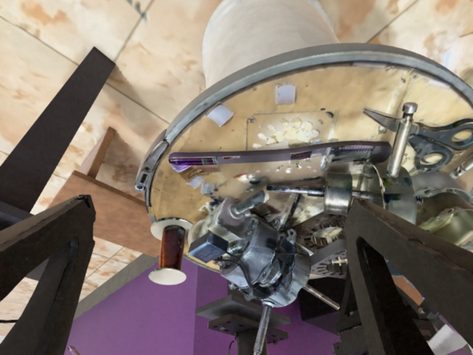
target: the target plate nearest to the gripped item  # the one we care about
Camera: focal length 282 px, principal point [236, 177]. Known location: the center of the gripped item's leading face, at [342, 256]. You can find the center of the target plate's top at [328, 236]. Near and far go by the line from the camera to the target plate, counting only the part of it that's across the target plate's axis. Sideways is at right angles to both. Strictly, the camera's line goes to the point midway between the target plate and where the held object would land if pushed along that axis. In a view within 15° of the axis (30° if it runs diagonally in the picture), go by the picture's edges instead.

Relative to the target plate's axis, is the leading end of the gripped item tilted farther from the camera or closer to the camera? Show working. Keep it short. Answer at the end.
If it were straight, the gripped item would be seen about 65° from end-on
It's seen about 69° from end-on
Its back end leans 69 - 65 = 4° farther from the camera, so its leading end points closer to the camera
Answer: Closer
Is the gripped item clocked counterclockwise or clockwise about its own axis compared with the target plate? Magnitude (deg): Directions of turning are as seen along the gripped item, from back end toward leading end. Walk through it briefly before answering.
Across its leading end, its midline runs from [322, 266] to [365, 243]
Matched to the target plate, that would run from [314, 264] to [372, 247]
So it's rolled about 23° counterclockwise
Answer: Counterclockwise, 23 deg
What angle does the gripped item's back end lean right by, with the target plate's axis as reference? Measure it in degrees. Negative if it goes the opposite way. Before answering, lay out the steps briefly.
Leading end at [342, 256]
10 mm back along its center line: [344, 264]
If it were straight, that would be at [344, 263]
The difference has a component of 0.5 px left
At about 0.87 px/mm, that's 0.5 / 0.87 = 0.6 mm
Its back end leans asin(0.6 / 10) = 3° that way, so its leading end points right
Answer: -3
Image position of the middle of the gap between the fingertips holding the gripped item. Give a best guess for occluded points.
[359, 262]
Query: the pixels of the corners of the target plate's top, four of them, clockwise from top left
[288, 237], [341, 211], [368, 235], [318, 256]
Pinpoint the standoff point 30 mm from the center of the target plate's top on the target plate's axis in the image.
[335, 257]
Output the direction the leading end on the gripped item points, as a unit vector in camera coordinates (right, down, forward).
[-0.02, -0.79, 0.62]
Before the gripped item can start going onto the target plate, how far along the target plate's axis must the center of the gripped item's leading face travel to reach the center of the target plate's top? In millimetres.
31.2 mm
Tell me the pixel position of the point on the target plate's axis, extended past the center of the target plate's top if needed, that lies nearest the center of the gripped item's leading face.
[335, 258]
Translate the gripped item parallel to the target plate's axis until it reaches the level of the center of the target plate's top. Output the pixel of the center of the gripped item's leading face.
[334, 234]
